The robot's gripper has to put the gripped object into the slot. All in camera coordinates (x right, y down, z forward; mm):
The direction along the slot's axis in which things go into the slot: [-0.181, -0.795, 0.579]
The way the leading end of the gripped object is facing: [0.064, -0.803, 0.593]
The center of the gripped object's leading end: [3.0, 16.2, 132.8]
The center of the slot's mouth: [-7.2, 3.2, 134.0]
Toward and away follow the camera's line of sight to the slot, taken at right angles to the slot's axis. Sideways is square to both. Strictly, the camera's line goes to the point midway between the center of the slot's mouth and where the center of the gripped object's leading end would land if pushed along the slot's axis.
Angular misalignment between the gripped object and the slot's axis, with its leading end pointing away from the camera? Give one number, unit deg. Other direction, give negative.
+2
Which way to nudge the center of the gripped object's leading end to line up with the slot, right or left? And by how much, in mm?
7.3 mm left
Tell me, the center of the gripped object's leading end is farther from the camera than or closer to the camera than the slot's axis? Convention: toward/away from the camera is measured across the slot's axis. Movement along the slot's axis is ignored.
farther
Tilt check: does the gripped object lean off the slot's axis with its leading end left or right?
right
